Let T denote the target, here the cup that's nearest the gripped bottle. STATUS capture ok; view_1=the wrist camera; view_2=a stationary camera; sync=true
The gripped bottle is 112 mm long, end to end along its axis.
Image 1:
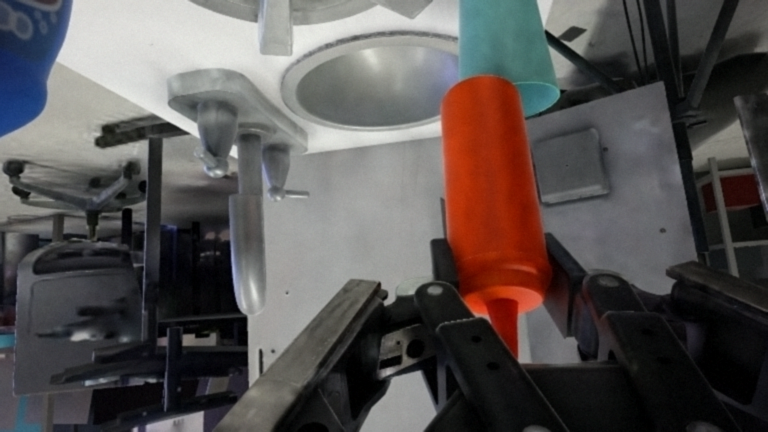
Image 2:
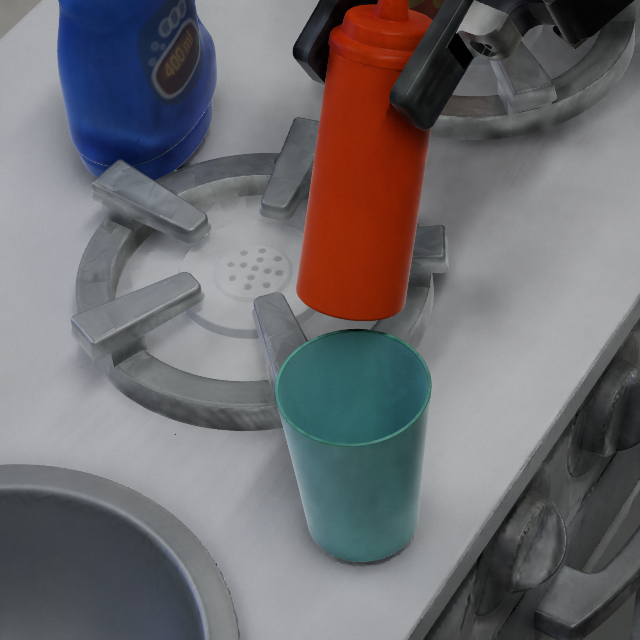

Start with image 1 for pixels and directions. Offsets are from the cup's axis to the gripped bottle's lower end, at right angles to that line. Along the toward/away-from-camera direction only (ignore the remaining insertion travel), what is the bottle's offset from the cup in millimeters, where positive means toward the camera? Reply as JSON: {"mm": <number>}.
{"mm": 26.7}
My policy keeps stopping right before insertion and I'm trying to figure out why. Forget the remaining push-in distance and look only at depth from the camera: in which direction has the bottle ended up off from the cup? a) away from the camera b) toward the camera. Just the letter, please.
b
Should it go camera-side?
No.
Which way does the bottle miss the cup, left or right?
left
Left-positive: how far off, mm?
12.8 mm
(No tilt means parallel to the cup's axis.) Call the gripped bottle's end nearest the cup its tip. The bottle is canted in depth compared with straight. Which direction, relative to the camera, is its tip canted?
Away from the camera
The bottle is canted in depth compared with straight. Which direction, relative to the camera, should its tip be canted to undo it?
Toward the camera
